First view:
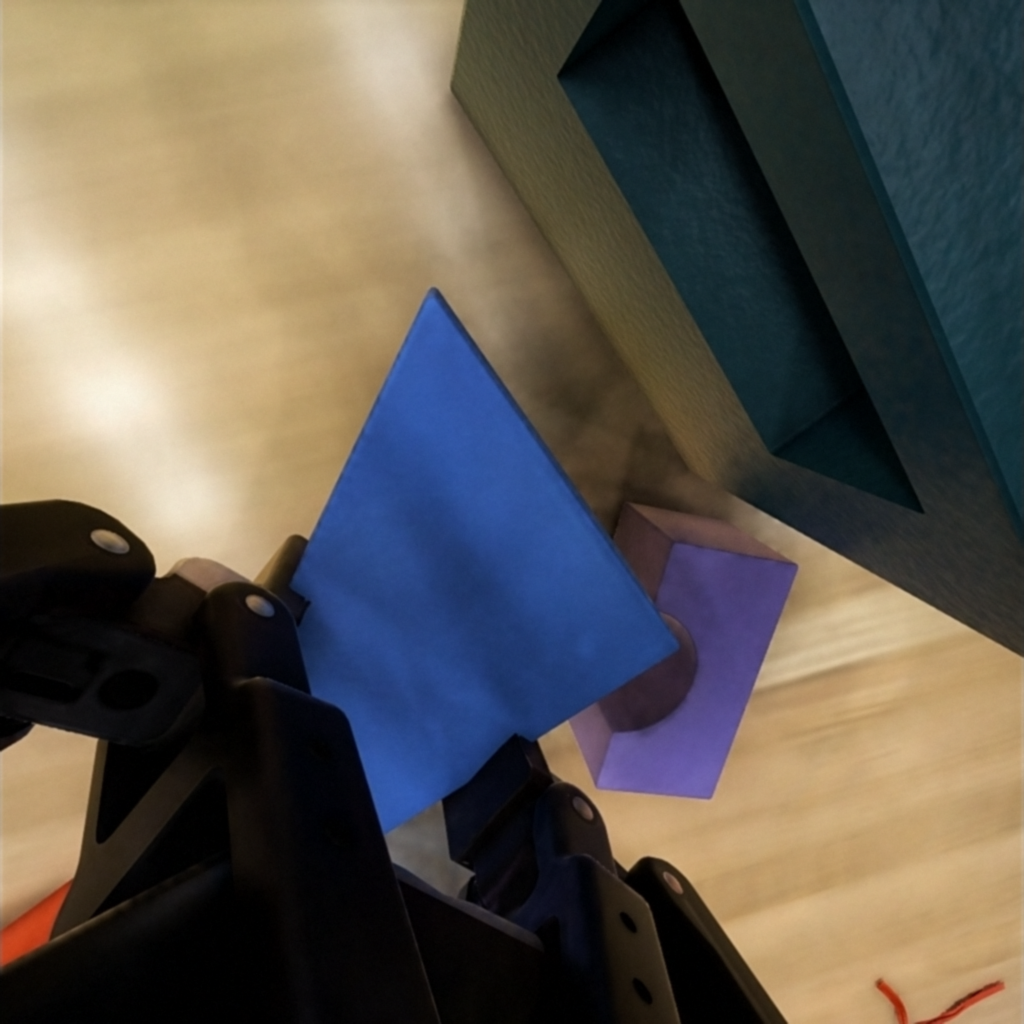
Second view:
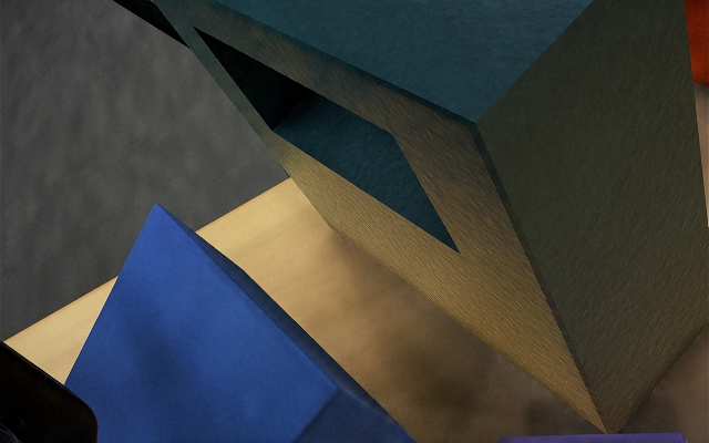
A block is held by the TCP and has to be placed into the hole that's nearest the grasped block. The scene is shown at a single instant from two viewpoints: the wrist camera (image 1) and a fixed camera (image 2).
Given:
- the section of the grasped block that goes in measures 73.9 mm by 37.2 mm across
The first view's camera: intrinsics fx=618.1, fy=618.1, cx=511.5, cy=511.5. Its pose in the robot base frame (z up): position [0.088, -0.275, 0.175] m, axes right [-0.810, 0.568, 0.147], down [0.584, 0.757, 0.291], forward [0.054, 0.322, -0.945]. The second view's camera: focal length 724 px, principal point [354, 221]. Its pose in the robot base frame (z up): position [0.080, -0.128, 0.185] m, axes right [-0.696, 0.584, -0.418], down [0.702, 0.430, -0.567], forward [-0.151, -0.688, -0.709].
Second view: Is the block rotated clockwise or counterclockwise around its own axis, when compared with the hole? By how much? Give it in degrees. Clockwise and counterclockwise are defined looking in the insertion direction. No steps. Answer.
2° clockwise
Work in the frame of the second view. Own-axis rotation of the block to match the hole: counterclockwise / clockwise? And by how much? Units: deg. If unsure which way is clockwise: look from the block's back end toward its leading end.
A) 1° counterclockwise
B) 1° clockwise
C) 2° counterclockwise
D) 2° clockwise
C
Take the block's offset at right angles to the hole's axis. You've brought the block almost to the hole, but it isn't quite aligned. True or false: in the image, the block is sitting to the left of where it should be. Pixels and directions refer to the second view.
False
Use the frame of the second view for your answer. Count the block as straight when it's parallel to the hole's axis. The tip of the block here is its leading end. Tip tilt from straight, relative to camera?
4° toward the camera.
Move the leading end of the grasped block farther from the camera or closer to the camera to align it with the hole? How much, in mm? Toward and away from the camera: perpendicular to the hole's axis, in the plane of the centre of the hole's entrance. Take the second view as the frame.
4.5 mm closer
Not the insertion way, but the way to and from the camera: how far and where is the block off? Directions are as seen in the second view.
4.5 mm too far from the camera
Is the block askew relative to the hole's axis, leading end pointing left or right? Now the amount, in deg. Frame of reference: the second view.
3° left
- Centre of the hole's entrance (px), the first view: [729, 281]
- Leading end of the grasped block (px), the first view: [555, 461]
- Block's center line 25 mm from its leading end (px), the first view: [447, 535]
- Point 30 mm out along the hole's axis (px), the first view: [563, 406]
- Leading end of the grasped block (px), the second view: [279, 314]
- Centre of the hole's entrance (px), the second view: [316, 131]
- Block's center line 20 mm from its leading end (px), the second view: [219, 382]
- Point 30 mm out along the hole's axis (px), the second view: [221, 226]
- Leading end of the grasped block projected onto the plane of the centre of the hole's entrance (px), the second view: [385, 205]
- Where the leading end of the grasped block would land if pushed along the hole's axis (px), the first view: [708, 346]
